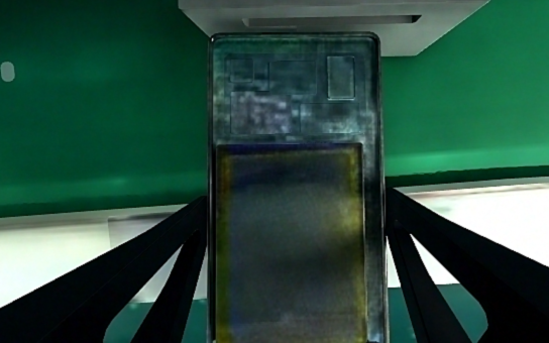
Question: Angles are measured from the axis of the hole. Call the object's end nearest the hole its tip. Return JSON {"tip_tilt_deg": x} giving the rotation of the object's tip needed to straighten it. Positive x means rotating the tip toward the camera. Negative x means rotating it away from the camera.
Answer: {"tip_tilt_deg": 5}
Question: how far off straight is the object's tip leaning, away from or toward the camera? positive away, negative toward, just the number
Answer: +5°
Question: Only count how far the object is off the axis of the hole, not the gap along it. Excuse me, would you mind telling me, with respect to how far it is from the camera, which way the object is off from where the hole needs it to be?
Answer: Too far from the camera
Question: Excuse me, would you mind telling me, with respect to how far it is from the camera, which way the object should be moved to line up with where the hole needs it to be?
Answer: Nearer the camera
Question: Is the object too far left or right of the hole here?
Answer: left
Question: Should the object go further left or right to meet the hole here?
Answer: right
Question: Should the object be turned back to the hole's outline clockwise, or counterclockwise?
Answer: counterclockwise
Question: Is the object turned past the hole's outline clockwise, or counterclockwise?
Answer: clockwise
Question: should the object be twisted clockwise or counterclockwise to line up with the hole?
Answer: counterclockwise
